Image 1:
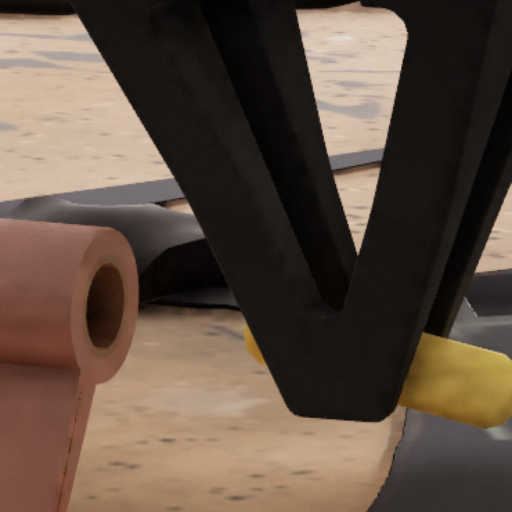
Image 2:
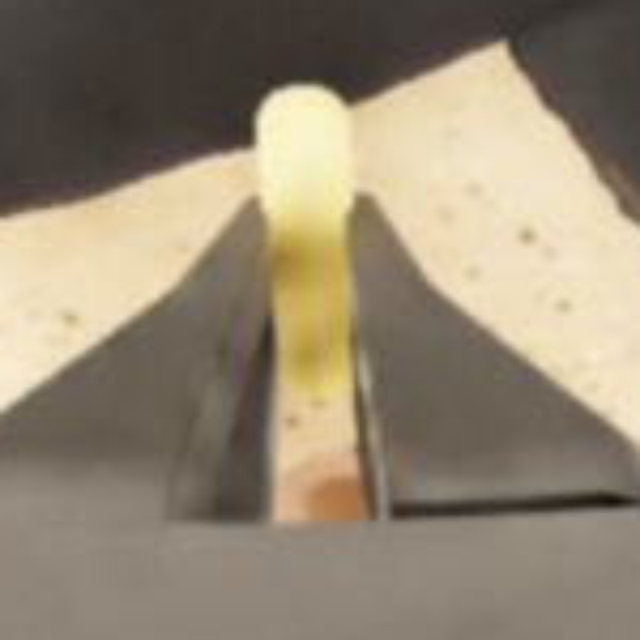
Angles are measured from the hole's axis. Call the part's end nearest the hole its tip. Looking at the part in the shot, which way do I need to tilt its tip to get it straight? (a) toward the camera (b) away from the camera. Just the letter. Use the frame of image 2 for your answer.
b

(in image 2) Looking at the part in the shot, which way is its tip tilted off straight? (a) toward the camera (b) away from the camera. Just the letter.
a

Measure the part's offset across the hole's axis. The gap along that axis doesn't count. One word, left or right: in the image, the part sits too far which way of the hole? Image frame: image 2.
left

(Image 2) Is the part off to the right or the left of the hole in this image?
The left

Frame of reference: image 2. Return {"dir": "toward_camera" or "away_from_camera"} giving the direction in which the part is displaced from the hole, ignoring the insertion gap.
{"dir": "away_from_camera"}

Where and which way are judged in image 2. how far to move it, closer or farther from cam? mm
closer, 1.5 mm

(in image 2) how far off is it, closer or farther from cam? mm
farther, 1.5 mm
